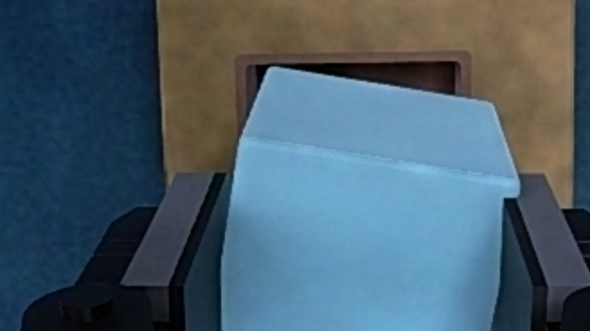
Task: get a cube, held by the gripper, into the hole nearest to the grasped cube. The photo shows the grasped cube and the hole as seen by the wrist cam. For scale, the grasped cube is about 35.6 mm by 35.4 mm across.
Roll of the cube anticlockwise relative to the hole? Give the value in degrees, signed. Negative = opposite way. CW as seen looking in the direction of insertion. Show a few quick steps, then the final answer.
Across its leading end, its midline runs from (252, 171) to (473, 206)
Matched to the hole, that would run from (251, 190) to (475, 186)
So it's rolled about 11° clockwise
Answer: -11
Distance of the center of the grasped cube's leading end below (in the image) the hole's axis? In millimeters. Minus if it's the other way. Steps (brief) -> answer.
Leading end at (363, 188), hole at (355, 167)
Gap along the axis ≈ 19.5 mm
Pushed straight in, it lands at (365, 158)
Its miss has a component of 8.4 px toward the top of the picture
Scale that way ≈ 5.52 px/mm
Offset = 8.4 / 5.52 = 1.5 mm
Answer: -1.5
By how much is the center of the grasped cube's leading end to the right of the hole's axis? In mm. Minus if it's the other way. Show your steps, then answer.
Leading end at (363, 188), hole at (355, 167)
Gap along the axis ≈ 19.5 mm
Pushed straight in, it lands at (365, 158)
Its miss has a component of 9.8 px to the right
Scale that way ≈ 5.67 px/mm
Offset = 9.8 / 5.67 = 1.7 mm
Answer: 1.7
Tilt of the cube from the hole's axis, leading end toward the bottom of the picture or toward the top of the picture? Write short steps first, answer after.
Leading end at (363, 188)
30 mm back along its center line: (359, 267)
If it were straight, that would be at (359, 249)
The difference has a component of 18.4 px toward the bottom of the picture
At about 7.22 px/mm, that's 18.4 / 7.22 = 2.5 mm
Its tail end leans asin(2.5 / 30) = 5° that way, so its leading end points toward the top of the picture
Answer: up
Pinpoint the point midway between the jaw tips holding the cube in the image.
(361, 257)
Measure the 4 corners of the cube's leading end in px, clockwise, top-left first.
(268, 64), (494, 101), (452, 306), (236, 273)
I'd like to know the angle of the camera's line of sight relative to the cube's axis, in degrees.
20
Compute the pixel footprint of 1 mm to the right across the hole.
5.7
